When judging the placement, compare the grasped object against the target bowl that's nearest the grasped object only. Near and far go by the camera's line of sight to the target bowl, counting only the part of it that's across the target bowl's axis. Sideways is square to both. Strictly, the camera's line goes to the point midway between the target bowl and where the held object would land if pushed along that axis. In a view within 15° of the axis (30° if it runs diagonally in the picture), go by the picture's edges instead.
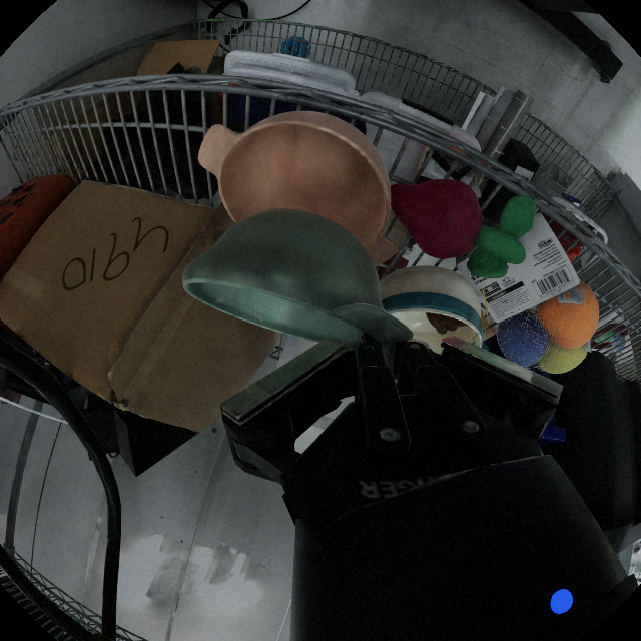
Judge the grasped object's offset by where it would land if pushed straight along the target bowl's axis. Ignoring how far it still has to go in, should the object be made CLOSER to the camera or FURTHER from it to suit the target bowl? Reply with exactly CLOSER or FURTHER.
CLOSER
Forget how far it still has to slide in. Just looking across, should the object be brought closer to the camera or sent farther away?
closer
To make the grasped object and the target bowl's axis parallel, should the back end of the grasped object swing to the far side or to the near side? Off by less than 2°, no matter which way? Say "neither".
Near side
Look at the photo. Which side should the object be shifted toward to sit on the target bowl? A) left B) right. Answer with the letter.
A
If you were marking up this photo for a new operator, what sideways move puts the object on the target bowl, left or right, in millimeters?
Left, 16 mm
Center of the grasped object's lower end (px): x=306, y=243
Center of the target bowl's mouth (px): x=298, y=204
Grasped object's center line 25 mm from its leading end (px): x=294, y=280
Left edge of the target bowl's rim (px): x=220, y=174
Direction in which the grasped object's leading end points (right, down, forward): [0.27, -0.95, 0.18]
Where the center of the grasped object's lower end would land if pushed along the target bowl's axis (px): x=317, y=217
